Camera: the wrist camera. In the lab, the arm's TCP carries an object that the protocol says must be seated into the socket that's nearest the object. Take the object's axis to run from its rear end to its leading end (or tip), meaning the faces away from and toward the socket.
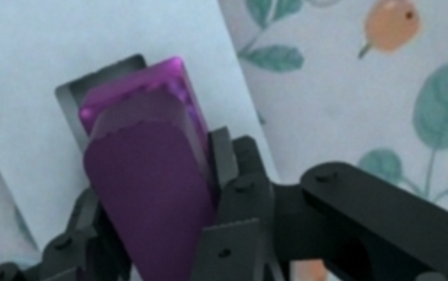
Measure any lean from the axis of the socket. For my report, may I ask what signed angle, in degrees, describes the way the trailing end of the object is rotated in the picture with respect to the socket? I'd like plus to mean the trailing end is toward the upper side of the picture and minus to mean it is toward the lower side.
-14°
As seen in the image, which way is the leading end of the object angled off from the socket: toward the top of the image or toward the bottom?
top
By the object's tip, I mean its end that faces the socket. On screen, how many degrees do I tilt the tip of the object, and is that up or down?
14°, down
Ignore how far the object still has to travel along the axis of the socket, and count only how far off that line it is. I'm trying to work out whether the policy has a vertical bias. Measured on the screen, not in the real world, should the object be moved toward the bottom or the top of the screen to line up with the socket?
Bottom
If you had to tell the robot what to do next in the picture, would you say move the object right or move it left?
I'd say move it left.
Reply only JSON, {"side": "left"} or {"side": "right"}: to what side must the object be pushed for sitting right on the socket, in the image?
{"side": "left"}
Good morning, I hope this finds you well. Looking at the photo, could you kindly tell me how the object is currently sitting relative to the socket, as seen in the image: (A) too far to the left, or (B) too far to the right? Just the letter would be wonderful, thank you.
B
